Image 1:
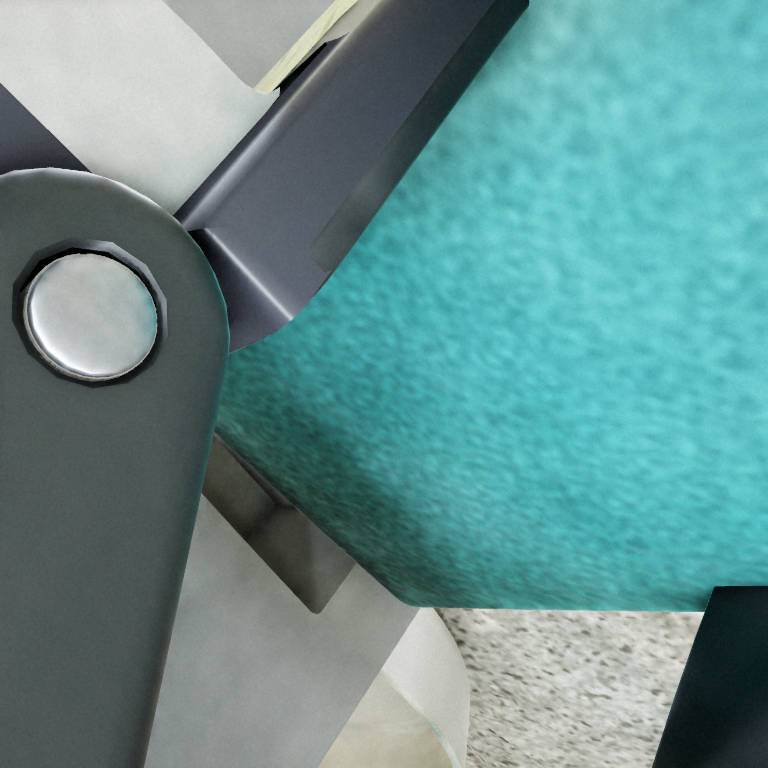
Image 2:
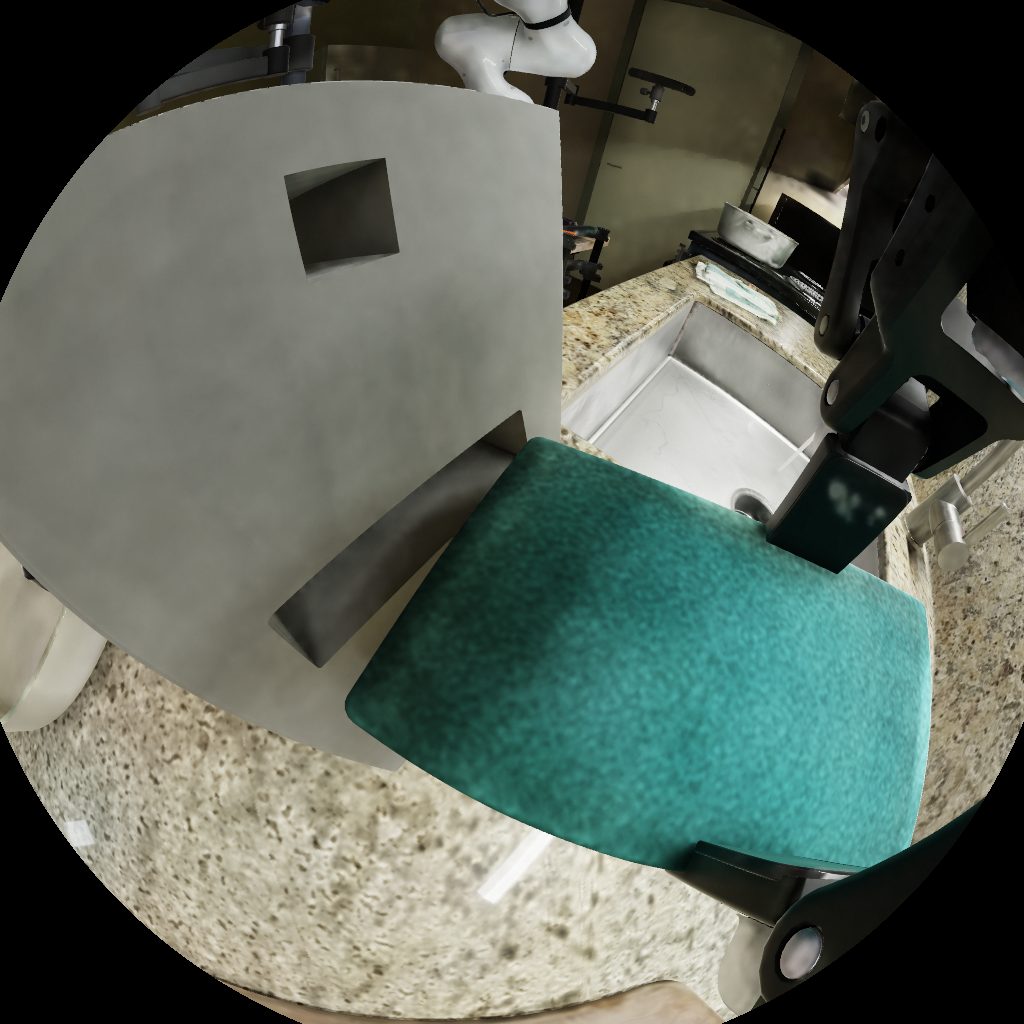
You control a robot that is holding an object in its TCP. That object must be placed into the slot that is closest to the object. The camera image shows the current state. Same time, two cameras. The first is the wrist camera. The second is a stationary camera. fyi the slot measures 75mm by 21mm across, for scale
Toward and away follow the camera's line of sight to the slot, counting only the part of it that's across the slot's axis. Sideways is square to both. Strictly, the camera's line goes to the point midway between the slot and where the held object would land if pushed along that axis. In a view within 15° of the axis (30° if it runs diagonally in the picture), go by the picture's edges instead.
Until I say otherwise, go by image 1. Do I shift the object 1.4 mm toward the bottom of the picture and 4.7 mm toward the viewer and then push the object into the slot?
Not yet. Tilt the object's back end 11 degrees toward the bottom of the picture and 4 degrees away from the viewer, pivoting on its leading end. Turn it 3 degrees clockwise, as seen from its back end. Then make that move, and guide it straight in.
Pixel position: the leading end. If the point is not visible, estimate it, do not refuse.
(280, 422)
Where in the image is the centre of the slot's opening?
(222, 427)
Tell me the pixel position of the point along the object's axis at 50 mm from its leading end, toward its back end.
(509, 346)
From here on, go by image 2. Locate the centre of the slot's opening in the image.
(427, 522)
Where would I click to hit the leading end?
(454, 563)
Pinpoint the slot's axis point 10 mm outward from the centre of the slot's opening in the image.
(462, 543)
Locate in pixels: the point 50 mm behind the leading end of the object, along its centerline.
(686, 663)
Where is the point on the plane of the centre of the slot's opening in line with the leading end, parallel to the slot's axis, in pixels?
(423, 542)
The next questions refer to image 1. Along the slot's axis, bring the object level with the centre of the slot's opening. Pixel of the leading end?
(248, 420)
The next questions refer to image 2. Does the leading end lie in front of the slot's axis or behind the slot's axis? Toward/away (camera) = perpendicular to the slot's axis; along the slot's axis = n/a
Behind
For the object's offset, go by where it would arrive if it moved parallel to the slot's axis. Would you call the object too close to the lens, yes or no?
No
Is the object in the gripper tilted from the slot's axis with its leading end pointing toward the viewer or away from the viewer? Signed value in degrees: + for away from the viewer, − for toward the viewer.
-10
